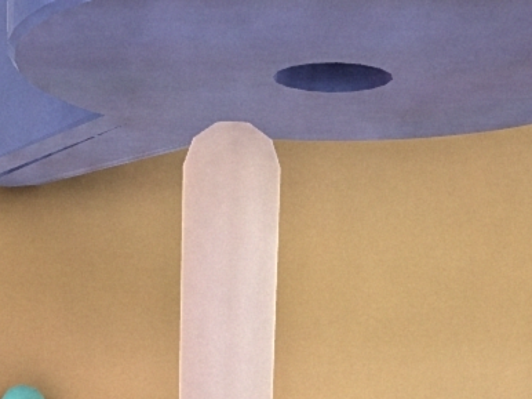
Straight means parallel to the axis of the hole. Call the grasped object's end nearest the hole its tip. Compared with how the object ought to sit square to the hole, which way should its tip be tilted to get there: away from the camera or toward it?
Away from the camera
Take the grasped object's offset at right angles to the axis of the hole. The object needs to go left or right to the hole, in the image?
Right
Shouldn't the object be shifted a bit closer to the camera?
No
